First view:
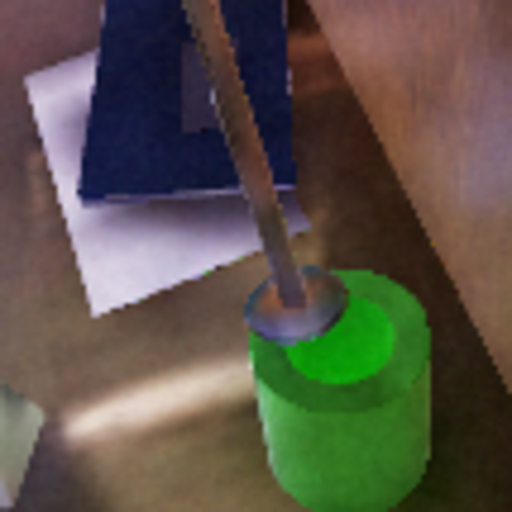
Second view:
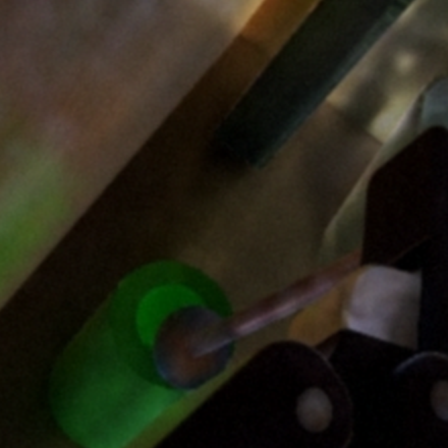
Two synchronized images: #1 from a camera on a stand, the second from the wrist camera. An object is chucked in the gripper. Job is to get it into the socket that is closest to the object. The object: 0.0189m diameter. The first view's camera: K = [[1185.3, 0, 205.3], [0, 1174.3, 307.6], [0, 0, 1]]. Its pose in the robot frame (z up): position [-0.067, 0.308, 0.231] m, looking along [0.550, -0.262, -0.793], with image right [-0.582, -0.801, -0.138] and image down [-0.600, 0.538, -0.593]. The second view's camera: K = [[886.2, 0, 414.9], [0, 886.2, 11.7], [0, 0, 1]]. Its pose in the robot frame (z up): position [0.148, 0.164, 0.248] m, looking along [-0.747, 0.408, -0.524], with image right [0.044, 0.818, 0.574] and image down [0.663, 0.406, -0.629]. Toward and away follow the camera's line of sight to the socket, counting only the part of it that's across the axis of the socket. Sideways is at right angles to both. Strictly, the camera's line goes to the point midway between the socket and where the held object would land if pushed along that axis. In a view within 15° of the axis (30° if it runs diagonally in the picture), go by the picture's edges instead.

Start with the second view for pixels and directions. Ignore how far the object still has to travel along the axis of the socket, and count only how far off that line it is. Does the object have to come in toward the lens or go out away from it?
out
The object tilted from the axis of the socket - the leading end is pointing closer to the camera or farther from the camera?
farther
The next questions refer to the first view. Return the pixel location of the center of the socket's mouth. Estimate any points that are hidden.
(339, 338)
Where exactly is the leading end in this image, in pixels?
(297, 308)
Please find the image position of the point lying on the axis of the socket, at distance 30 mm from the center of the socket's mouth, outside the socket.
(329, 232)
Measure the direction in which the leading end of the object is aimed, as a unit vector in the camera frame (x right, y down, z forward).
[0.27, 0.71, 0.65]
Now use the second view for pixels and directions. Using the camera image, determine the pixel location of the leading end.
(191, 347)
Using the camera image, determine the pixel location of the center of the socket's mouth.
(175, 322)
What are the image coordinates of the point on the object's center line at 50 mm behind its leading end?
(293, 297)
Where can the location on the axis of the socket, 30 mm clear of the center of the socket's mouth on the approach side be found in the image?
(233, 263)
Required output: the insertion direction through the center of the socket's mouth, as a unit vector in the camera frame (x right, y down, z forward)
[-0.57, 0.63, 0.52]
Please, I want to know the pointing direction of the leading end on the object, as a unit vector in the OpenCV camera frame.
[-0.58, 0.46, 0.68]
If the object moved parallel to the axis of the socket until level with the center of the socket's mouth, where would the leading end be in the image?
(183, 355)
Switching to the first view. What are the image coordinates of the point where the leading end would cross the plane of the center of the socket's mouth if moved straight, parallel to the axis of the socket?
(299, 322)
